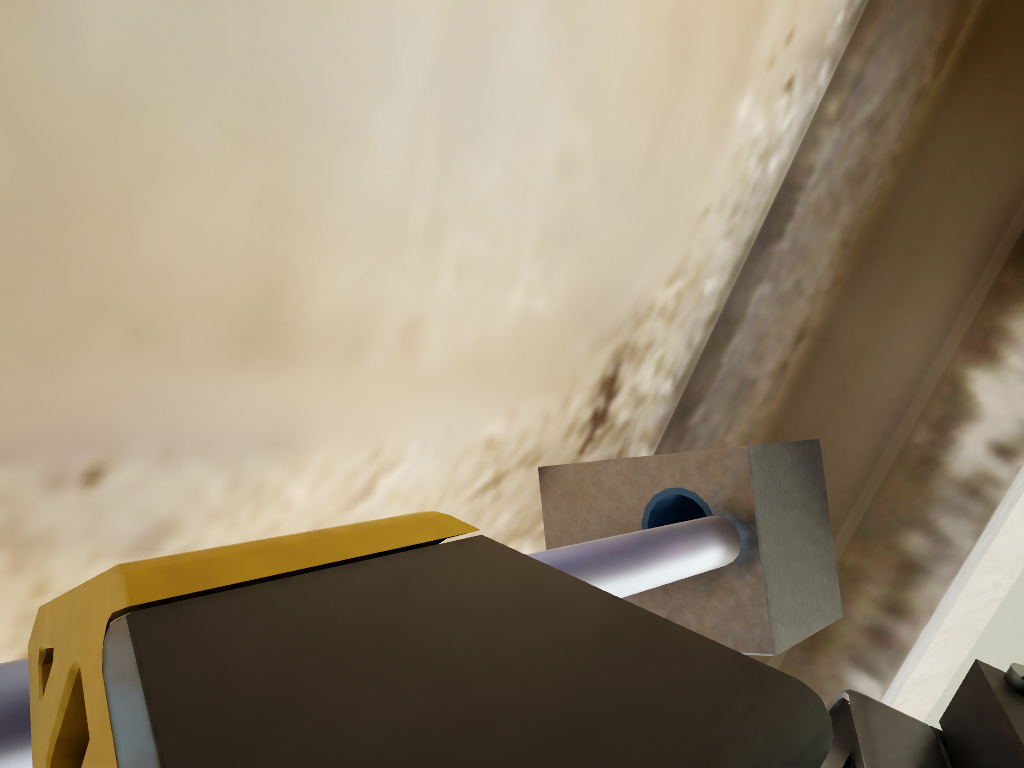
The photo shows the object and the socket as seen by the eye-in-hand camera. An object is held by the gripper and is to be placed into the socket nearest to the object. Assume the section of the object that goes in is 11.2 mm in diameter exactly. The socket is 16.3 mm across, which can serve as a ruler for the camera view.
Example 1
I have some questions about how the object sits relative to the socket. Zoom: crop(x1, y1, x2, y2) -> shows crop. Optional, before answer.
crop(620, 460, 840, 680)
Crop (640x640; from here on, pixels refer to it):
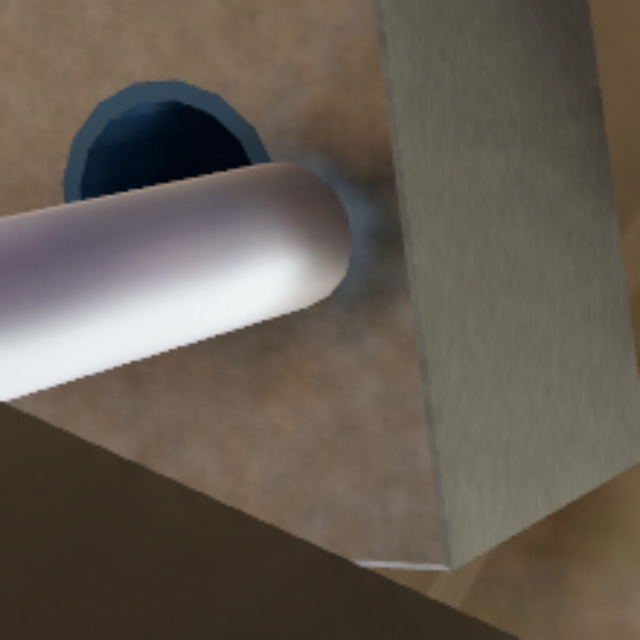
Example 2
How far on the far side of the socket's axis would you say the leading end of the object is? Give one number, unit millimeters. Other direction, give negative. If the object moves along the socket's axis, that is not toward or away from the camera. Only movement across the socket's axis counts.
-10
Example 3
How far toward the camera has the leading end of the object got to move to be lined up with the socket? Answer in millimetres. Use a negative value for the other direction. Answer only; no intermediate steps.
-10
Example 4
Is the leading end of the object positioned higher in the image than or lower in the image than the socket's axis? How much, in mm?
Lower, 5 mm
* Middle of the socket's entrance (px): [169, 202]
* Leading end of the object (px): [284, 234]
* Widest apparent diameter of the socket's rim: 209 px
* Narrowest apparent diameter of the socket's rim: 178 px
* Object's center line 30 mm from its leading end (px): [90, 285]
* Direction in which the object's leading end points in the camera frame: [0.63, 0.02, 0.78]
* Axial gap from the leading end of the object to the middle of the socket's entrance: 2 mm
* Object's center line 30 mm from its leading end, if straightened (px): [93, 288]
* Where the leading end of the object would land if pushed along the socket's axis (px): [293, 232]
